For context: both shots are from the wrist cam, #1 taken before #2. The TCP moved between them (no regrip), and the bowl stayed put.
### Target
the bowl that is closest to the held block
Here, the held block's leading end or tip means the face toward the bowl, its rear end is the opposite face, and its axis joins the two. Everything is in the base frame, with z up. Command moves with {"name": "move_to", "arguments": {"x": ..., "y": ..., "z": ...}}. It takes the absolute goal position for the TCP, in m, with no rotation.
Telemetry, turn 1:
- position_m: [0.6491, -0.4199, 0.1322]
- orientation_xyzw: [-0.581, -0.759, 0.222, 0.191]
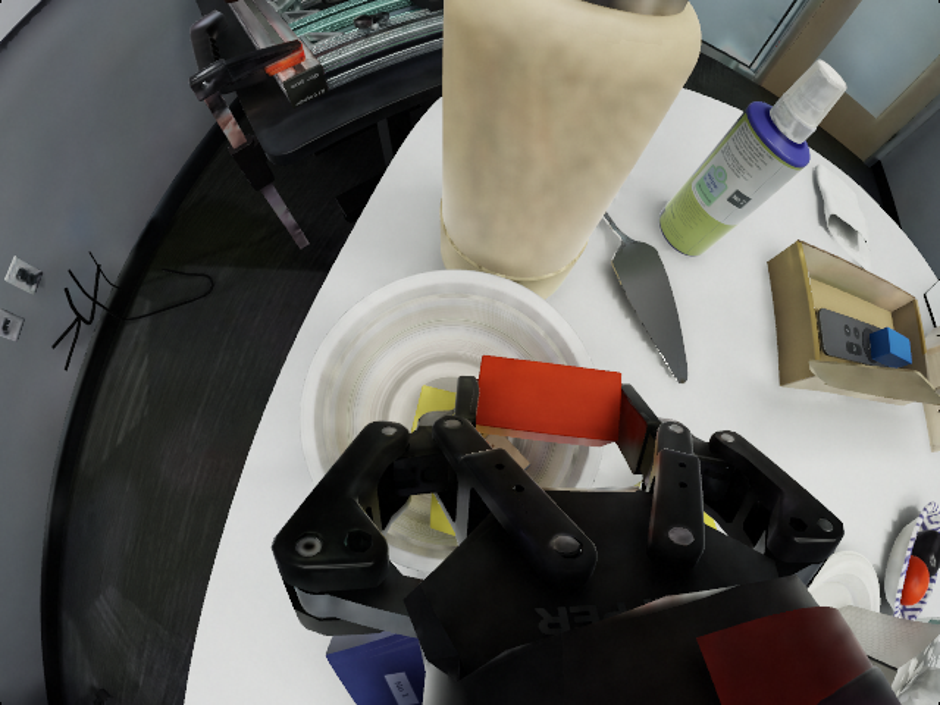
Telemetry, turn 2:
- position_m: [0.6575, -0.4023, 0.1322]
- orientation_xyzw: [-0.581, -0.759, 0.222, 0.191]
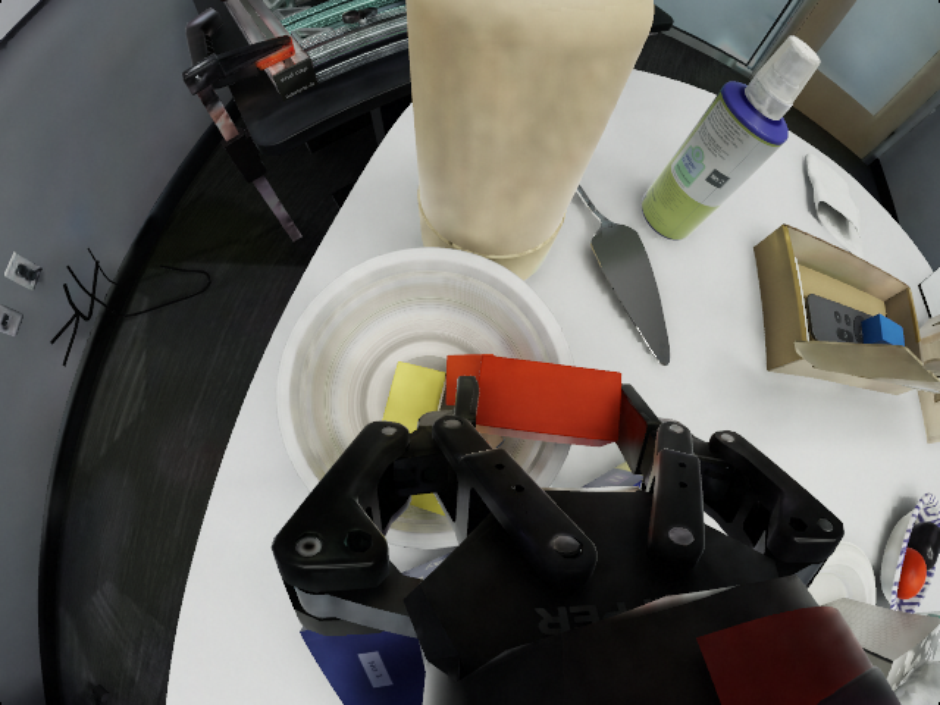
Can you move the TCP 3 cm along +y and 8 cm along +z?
{"name": "move_to", "arguments": {"x": 0.6575, "y": -0.3723, "z": 0.2122}}
